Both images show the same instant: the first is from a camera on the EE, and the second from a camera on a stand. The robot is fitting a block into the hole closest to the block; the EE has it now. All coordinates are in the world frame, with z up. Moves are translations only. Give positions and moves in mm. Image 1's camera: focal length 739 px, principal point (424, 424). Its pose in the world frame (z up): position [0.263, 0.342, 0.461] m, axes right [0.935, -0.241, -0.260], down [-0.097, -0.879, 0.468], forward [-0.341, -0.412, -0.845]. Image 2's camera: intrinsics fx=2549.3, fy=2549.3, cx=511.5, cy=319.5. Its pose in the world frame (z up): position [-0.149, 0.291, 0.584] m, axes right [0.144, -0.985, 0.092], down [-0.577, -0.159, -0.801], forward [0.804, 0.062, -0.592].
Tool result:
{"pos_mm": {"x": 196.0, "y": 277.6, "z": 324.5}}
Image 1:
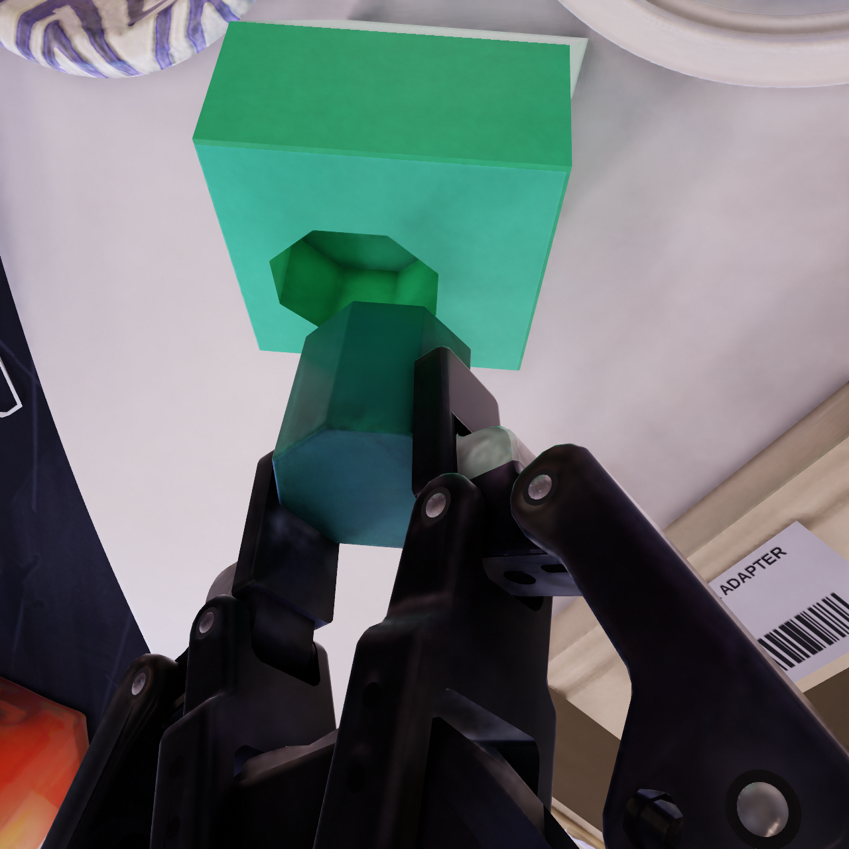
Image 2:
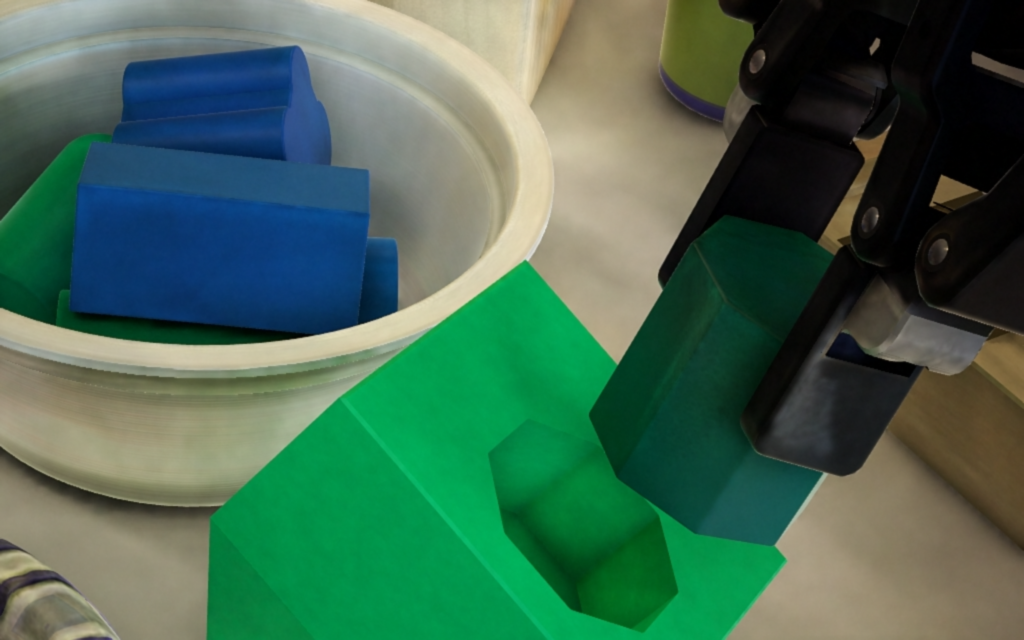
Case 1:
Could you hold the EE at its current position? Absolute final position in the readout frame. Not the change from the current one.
{"x": 196.0, "y": 277.6, "z": 324.5}
